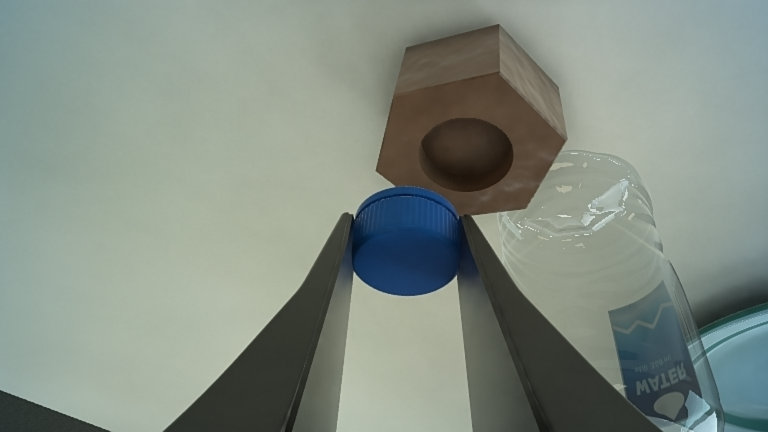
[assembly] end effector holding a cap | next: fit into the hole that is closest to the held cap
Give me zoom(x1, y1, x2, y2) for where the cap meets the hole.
zoom(280, 70, 550, 340)
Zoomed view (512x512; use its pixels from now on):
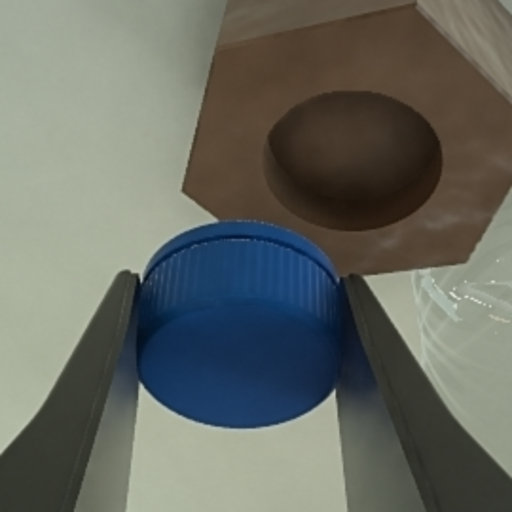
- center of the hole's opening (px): [350, 165]
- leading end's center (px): [240, 293]
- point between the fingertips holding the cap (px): [230, 285]
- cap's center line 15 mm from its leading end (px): [237, 370]
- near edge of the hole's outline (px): [362, 90]
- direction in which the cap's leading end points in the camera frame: [0.06, -0.71, 0.70]
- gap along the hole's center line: 33 mm
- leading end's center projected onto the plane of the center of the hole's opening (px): [263, 157]
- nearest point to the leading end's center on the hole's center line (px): [341, 304]
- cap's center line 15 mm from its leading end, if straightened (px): [226, 370]

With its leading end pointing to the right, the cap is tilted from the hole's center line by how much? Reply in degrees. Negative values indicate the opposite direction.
-6

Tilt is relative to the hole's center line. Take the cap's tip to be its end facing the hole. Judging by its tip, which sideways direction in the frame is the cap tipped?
Left

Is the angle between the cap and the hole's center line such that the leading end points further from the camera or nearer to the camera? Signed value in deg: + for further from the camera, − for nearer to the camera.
0

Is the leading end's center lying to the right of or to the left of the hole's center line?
left
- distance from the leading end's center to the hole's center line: 15 mm
